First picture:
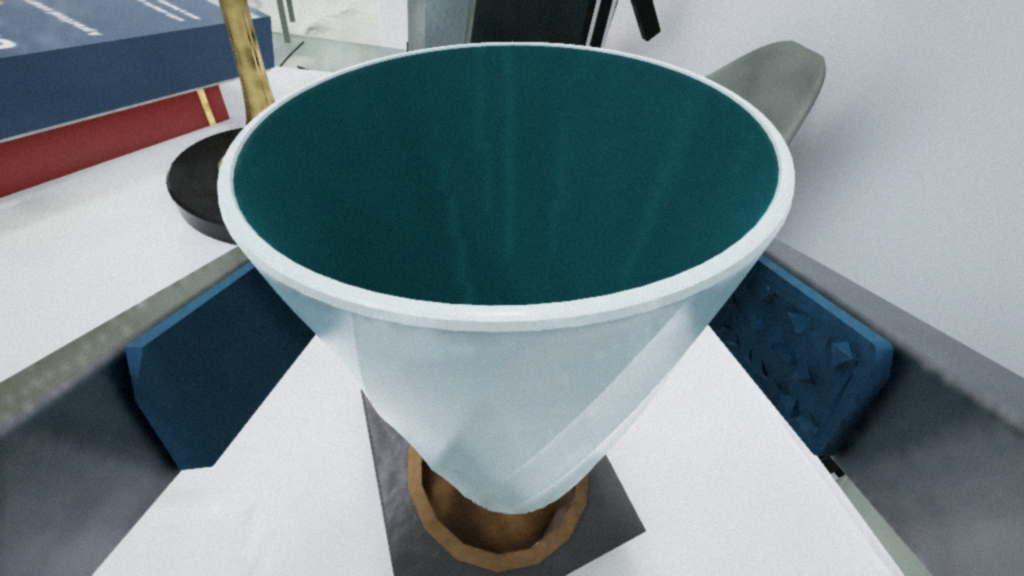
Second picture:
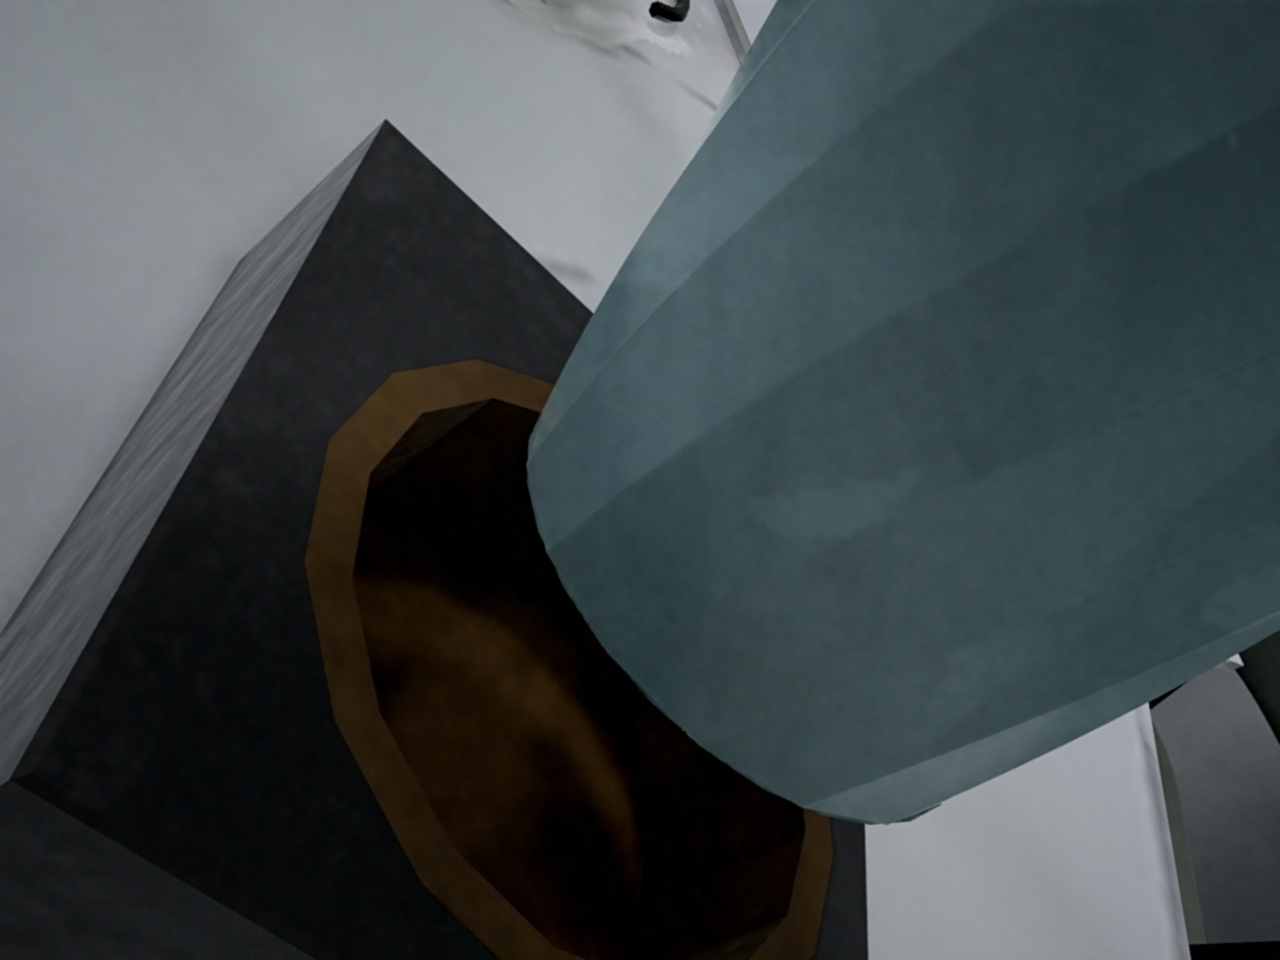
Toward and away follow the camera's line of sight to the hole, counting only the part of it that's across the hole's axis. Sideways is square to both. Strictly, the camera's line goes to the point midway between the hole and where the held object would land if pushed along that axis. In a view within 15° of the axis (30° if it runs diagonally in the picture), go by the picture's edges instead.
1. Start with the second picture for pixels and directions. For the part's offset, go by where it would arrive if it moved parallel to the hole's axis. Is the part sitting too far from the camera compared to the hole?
Yes
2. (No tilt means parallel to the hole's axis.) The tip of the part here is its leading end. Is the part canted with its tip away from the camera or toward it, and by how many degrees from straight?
Tip away from the camera, 2°
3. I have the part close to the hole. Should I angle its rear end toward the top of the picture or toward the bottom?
Bottom
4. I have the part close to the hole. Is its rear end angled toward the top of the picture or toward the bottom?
Top
